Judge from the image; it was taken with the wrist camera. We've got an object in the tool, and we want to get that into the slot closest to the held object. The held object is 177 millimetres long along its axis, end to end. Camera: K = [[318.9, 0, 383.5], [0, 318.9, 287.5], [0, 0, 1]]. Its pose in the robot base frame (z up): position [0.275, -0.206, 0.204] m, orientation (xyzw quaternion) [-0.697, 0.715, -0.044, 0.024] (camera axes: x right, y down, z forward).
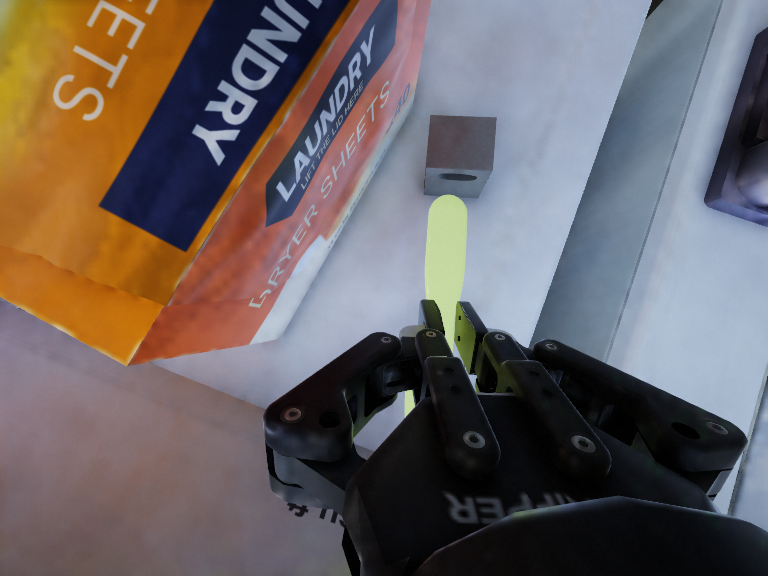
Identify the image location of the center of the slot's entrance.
[456, 177]
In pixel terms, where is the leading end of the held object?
[449, 195]
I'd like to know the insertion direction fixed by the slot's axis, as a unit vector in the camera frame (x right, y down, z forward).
[0.10, -0.99, 0.10]
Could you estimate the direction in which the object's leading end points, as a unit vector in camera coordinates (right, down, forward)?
[0.10, -0.99, 0.10]
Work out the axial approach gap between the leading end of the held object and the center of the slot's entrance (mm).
11.7 mm
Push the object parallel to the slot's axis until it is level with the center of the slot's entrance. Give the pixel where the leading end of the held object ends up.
[451, 175]
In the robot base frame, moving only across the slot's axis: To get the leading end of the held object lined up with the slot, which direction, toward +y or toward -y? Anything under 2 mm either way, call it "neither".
-y
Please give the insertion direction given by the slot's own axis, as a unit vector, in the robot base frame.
[0.99, -0.13, 0.00]
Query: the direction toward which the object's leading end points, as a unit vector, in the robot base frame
[0.99, -0.12, -0.01]
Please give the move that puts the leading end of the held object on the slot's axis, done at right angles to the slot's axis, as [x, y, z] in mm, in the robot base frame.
[-0.5, -3.5, -1.0]
